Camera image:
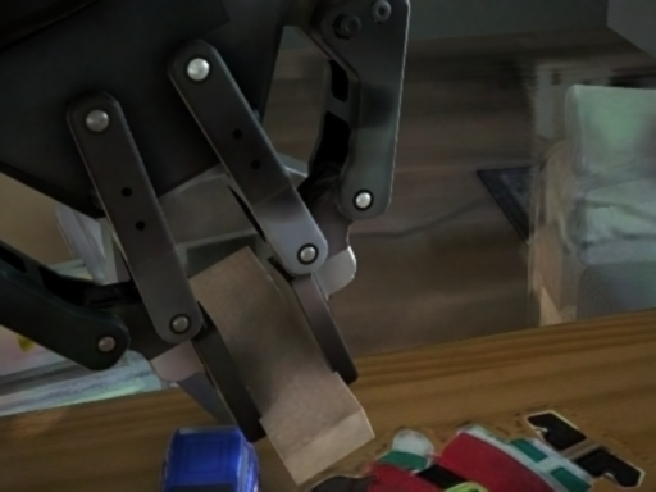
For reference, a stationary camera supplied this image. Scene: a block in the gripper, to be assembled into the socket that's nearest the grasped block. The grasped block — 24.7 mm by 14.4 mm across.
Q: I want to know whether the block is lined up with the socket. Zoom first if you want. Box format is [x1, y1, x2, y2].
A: [90, 202, 380, 492]
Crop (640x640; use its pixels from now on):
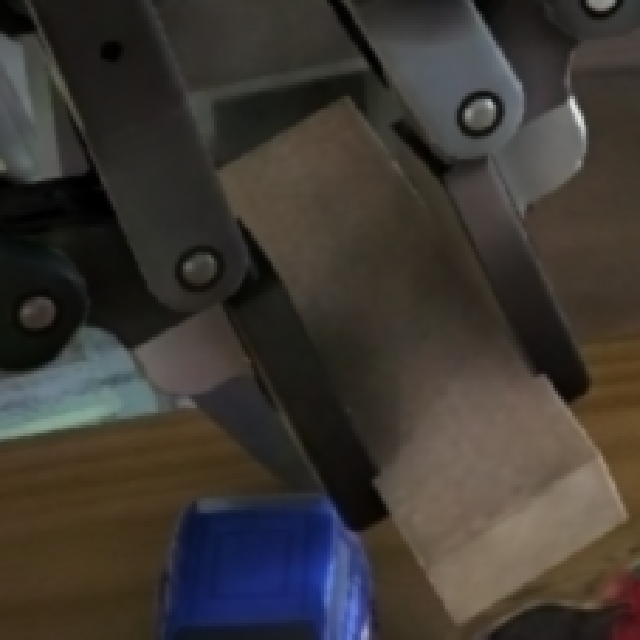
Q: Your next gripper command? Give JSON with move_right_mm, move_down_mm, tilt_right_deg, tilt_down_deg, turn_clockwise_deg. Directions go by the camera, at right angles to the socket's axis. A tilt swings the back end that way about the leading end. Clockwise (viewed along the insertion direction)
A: {"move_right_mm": 5.6, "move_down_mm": -0.7, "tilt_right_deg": -5, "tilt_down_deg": -14, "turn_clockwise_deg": 21}
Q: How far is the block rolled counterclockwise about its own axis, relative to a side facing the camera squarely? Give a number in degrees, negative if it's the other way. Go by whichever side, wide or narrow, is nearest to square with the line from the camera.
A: -3
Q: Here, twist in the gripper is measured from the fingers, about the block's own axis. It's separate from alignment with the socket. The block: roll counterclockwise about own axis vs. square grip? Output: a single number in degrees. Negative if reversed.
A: 2
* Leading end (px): (287, 169)
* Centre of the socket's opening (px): (307, 134)
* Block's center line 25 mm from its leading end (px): (358, 279)
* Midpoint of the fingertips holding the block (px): (450, 429)
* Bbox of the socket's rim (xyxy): [211, 63, 398, 205]
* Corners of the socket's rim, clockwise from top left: (211, 100), (390, 63), (398, 166), (223, 205)
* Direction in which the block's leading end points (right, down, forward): [-0.46, -0.57, 0.68]
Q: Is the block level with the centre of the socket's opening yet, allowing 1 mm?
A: No
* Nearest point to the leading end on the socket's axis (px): (325, 158)
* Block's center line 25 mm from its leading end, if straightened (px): (342, 246)
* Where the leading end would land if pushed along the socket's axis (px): (270, 144)
